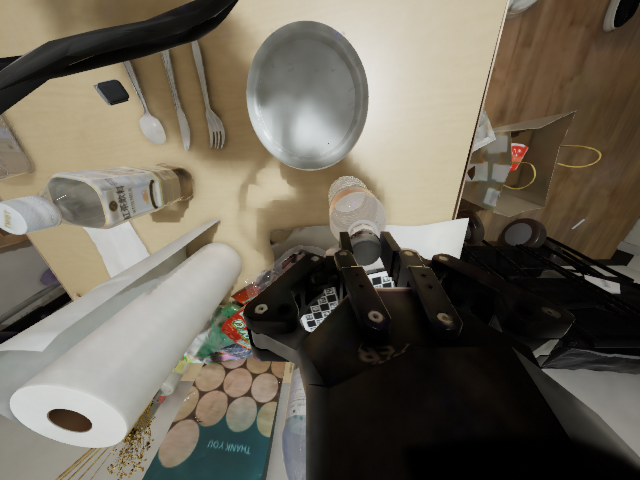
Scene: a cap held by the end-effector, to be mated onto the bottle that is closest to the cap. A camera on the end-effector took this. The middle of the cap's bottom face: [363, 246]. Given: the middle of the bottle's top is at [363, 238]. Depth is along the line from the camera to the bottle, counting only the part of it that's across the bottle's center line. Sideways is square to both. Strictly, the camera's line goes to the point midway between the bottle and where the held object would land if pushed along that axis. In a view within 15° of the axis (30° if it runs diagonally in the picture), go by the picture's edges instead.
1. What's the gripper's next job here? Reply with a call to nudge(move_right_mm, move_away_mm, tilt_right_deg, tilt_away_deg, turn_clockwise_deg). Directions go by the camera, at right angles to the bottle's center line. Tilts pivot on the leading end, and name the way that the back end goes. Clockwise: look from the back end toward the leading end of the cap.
nudge(3.0, 3.0, 1, -4, 0)
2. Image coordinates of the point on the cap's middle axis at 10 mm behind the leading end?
[365, 252]
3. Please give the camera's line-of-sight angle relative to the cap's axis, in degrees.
33
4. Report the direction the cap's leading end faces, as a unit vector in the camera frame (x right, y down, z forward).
[0.03, -0.49, 0.87]
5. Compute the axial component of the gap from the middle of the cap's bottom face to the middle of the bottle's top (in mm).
18.8
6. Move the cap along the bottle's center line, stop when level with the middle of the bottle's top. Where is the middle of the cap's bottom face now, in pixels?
[359, 237]
